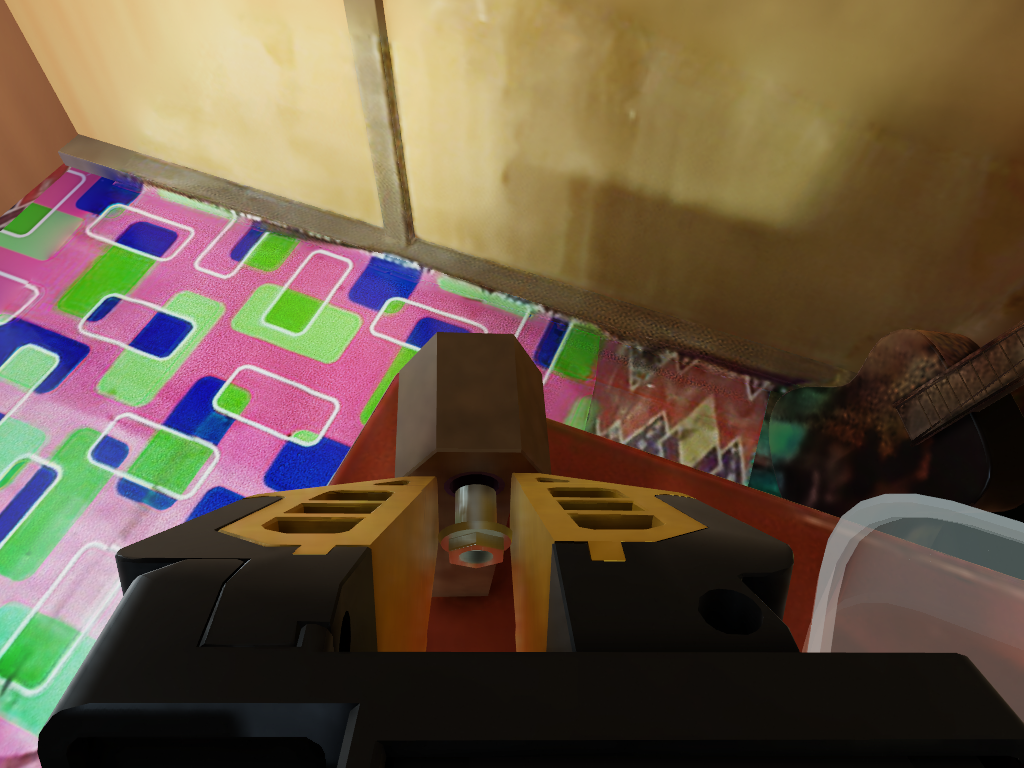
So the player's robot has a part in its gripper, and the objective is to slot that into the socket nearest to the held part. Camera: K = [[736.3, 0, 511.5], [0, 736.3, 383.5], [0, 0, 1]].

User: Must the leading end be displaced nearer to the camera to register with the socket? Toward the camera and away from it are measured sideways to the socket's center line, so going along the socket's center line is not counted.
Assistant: no
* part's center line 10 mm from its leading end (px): [476, 542]
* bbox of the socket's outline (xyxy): [449, 474, 499, 497]
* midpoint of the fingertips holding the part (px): [476, 509]
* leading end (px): [475, 493]
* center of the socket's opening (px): [474, 486]
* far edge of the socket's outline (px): [474, 497]
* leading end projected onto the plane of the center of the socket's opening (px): [475, 479]
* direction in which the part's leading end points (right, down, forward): [-0.04, -0.82, 0.57]
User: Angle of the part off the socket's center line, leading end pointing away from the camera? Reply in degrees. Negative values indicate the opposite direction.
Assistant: 0
